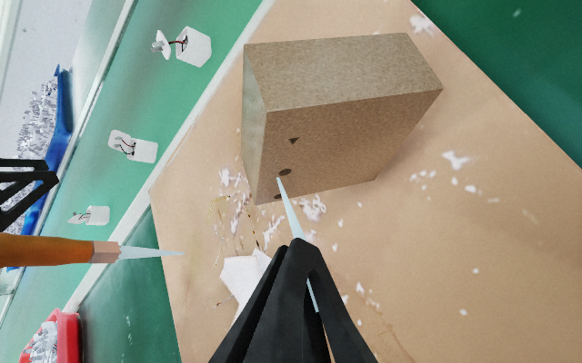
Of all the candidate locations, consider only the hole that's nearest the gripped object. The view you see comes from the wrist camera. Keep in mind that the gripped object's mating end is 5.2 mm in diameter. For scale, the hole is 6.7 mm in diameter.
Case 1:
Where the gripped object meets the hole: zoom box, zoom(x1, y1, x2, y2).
zoom(220, 150, 320, 250)
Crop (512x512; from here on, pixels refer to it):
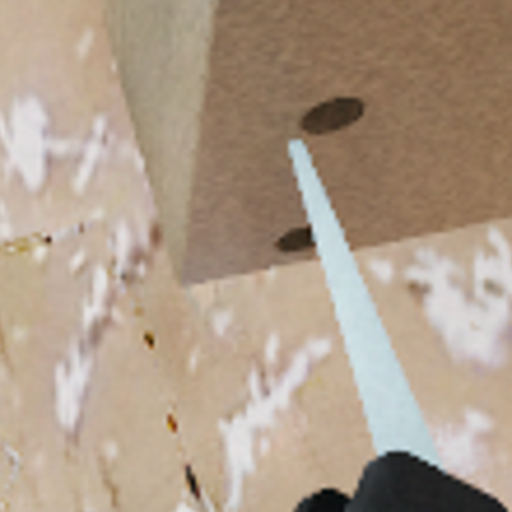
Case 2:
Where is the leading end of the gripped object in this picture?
(295, 143)
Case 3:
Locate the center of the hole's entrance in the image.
(332, 116)
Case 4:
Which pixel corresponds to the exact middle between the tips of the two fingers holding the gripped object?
(402, 496)
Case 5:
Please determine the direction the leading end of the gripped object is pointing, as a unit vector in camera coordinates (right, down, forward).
[-0.33, -0.88, 0.35]
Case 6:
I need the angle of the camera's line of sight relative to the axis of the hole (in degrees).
62°
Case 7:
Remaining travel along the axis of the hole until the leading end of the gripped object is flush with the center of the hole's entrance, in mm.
1 mm
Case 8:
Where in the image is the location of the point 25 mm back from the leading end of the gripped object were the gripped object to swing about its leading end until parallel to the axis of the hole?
(370, 374)
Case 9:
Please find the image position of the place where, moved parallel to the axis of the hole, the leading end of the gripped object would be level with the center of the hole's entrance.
(292, 134)
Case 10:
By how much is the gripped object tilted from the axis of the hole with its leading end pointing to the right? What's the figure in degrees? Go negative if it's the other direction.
-1
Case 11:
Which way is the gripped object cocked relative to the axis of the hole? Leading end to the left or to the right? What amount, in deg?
left, 1°
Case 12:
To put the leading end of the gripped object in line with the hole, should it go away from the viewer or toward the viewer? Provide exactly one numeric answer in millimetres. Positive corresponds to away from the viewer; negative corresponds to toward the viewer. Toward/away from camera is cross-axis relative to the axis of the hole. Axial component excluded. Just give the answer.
-1
